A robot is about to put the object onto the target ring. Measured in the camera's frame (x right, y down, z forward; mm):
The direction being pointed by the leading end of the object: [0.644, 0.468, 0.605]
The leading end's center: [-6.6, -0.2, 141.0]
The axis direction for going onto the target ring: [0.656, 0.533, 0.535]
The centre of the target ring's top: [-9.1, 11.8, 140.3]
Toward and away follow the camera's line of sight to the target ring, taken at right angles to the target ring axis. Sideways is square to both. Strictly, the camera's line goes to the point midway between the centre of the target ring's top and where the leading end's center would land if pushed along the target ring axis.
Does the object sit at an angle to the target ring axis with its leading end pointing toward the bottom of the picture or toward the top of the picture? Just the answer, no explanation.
Up

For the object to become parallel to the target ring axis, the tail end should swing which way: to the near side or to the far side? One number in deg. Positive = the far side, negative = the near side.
5

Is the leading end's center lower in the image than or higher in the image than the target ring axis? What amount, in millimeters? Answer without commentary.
Higher, 11.2 mm
